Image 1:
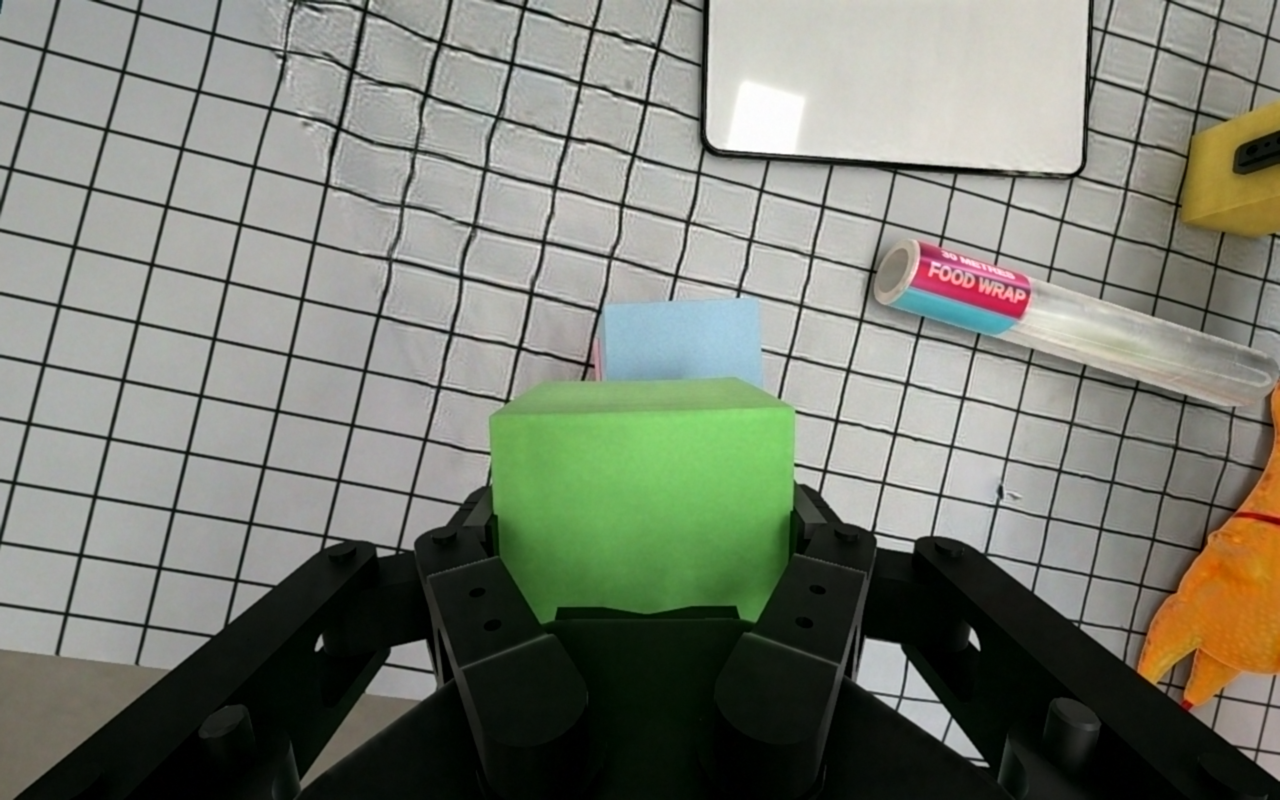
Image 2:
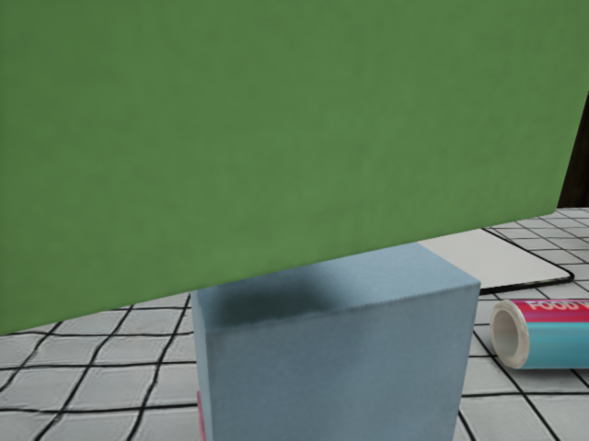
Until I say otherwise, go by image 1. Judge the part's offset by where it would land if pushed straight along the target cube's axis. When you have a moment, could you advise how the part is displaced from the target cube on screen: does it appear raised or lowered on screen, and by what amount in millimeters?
Lowered, 34 mm

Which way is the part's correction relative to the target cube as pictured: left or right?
Right

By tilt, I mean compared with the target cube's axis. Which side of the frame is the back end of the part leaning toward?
Left

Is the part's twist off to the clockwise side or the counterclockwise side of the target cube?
clockwise

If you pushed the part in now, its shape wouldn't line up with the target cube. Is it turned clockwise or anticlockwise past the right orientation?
It's turned clockwise past it.

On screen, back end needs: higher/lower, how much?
Higher, 6.8°

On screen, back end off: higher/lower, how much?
Lower, 6.8°
